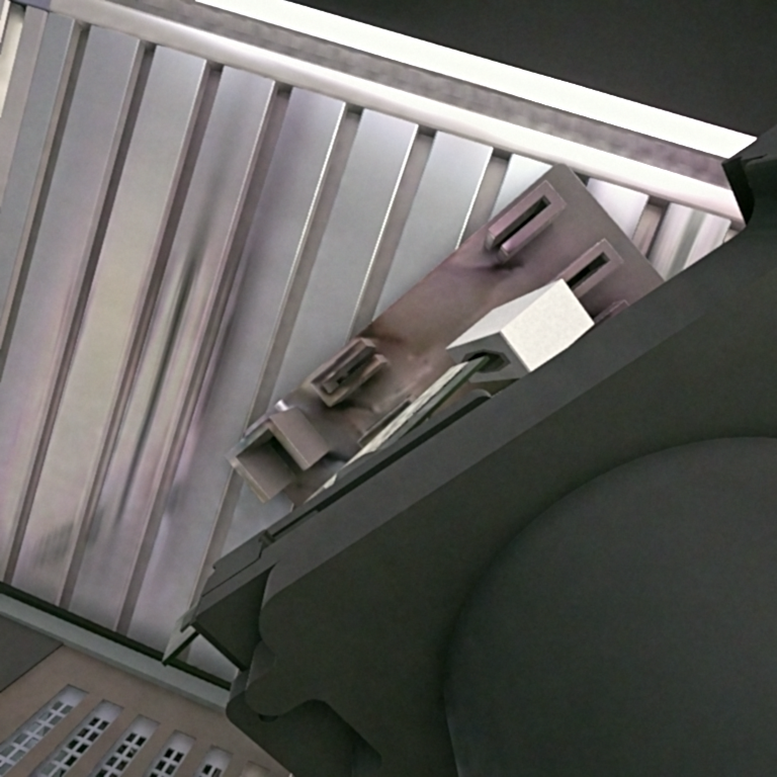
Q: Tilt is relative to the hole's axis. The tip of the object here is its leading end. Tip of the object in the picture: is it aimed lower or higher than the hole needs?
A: higher

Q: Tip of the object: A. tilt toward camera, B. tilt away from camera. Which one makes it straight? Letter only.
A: A

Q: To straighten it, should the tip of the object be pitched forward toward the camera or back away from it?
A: The tip should be pitched forward toward the camera.

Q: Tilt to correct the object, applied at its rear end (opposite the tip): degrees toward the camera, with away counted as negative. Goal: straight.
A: -6.4°

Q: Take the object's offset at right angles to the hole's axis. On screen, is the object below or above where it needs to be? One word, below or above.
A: above

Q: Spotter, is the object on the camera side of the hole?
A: Yes

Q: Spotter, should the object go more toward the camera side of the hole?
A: No
